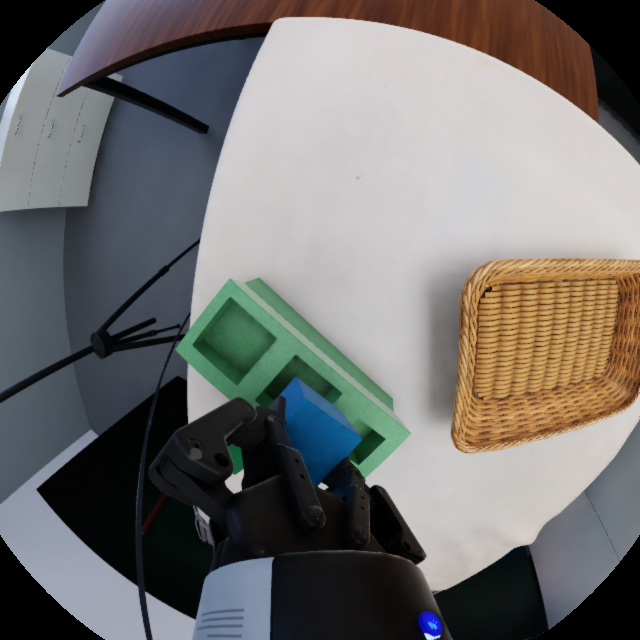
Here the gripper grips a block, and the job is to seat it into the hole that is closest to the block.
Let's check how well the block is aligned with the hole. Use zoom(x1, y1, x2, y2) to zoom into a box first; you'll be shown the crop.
zoom(210, 300, 430, 520)
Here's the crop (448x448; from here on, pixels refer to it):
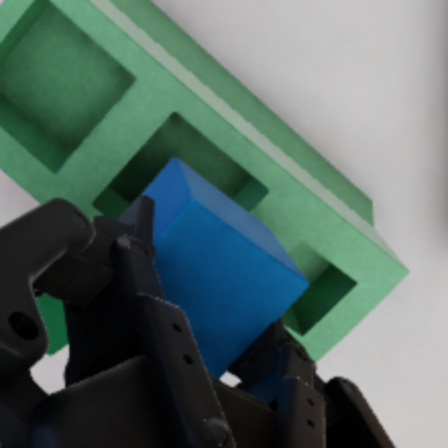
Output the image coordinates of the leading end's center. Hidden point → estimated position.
(181,241)
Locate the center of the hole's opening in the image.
(180,198)
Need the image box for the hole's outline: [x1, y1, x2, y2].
[90, 110, 270, 277]
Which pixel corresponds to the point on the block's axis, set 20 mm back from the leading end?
(188,263)
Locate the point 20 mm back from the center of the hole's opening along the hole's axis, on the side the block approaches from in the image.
(179,218)
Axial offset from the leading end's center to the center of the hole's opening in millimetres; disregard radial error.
9.2 mm
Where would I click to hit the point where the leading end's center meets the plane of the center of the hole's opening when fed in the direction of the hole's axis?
(181,231)
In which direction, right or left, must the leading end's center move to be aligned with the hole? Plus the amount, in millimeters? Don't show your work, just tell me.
0.9 mm left
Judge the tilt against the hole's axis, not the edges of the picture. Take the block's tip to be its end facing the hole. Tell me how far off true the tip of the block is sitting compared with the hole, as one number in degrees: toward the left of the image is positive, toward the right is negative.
7°
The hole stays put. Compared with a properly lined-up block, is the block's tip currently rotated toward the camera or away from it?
The tip is rotated 2° away from the camera.
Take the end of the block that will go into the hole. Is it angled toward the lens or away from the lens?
Away from the lens
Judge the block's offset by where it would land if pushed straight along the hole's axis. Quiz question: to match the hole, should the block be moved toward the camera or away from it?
Toward it
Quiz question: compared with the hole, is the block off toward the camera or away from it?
Away from it
